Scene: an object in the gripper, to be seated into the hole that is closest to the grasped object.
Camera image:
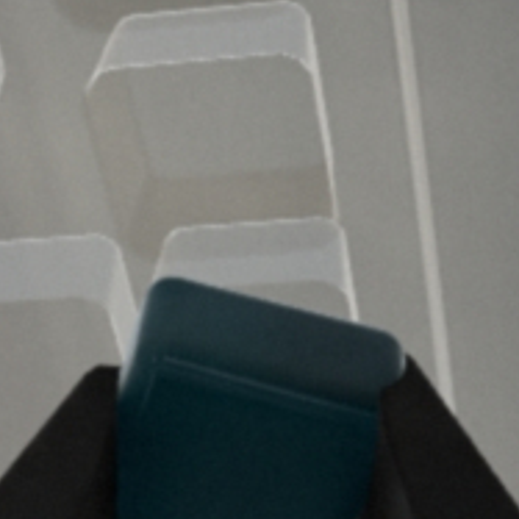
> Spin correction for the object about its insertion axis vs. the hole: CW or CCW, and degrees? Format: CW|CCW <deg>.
CCW 25

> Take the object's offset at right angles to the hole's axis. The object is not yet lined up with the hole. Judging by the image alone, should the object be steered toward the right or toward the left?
Toward the left

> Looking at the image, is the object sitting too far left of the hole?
No

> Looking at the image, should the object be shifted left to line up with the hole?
Yes

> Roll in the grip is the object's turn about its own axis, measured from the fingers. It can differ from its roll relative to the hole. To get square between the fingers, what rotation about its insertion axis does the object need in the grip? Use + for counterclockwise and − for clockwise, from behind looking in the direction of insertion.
14°

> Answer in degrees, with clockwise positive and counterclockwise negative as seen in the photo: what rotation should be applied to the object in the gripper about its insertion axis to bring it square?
-14°
